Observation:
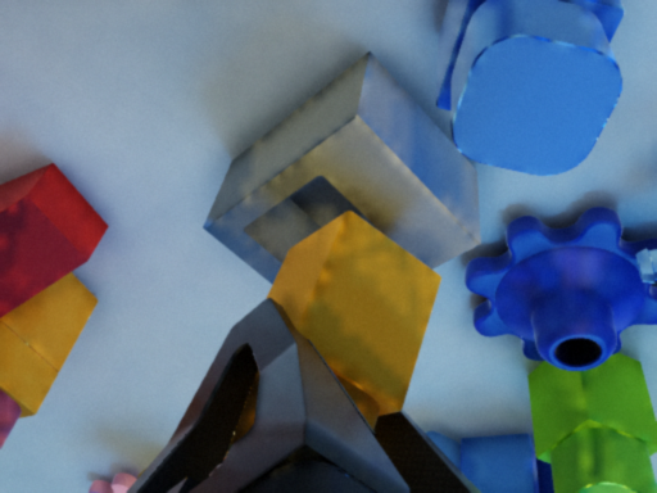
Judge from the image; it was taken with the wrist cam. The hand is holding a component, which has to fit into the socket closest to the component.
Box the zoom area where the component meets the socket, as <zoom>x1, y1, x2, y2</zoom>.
<zoom>200, 0, 600, 400</zoom>
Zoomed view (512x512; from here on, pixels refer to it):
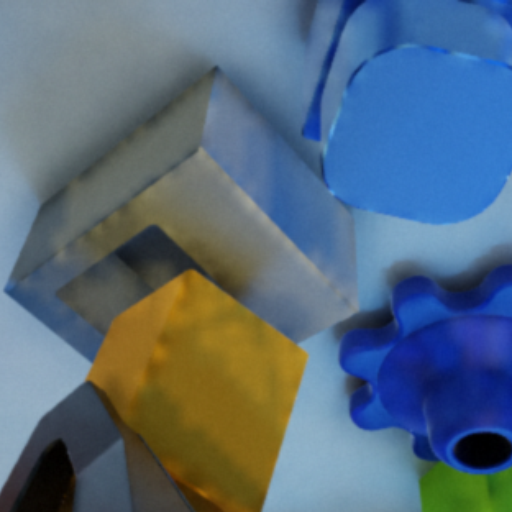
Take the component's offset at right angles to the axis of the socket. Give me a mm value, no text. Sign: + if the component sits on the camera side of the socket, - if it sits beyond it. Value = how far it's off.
5.7
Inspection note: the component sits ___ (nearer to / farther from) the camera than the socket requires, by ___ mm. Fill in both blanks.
Nearer to, 5.7 mm
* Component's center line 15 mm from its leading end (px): (184, 395)
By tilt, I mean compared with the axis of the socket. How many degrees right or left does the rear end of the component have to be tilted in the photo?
10° right.
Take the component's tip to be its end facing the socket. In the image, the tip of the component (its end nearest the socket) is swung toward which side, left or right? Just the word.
right
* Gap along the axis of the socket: 12.5 mm
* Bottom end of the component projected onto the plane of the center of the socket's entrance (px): (213, 296)
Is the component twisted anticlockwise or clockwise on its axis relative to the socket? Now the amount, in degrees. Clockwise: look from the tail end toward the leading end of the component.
10 degrees anticlockwise
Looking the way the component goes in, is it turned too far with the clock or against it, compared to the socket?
Against it
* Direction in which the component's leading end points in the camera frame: [0.34, -0.77, 0.54]
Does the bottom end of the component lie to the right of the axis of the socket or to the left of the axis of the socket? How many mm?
13.0 mm right
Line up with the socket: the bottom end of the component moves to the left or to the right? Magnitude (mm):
13.0 mm left
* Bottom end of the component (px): (207, 335)
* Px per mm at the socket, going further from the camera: 3.3
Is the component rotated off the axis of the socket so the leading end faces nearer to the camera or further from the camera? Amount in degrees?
14 degrees nearer
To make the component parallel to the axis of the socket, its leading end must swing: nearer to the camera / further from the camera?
Further
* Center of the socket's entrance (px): (151, 304)
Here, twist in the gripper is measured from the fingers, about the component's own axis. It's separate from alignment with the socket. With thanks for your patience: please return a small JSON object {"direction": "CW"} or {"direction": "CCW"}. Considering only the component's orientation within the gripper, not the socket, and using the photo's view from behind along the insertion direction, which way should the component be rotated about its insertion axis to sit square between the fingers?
{"direction": "CW"}
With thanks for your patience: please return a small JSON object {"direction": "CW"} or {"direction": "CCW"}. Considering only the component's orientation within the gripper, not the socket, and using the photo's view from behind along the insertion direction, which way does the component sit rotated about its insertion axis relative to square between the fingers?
{"direction": "CCW"}
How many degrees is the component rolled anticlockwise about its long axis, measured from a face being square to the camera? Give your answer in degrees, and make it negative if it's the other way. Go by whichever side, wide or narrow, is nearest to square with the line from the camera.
-25
